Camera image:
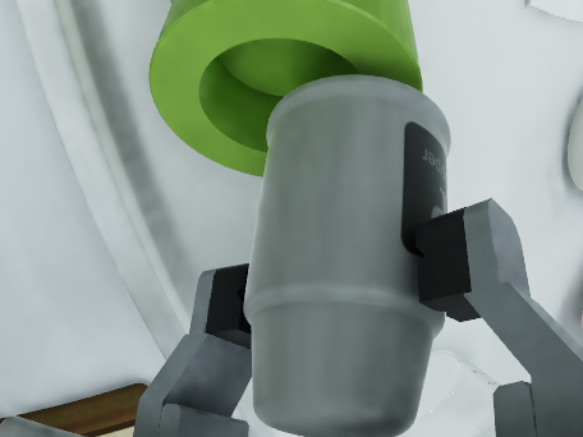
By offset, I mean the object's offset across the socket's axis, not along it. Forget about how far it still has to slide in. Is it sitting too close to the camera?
Yes
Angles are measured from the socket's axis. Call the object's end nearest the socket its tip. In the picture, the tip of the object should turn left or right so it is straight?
left
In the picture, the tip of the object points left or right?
right
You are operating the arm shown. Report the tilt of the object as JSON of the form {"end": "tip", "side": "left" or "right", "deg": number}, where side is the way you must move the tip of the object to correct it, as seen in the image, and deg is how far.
{"end": "tip", "side": "left", "deg": 5}
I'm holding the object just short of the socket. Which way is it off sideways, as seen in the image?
Right.
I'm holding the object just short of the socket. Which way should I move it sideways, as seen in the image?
Left.
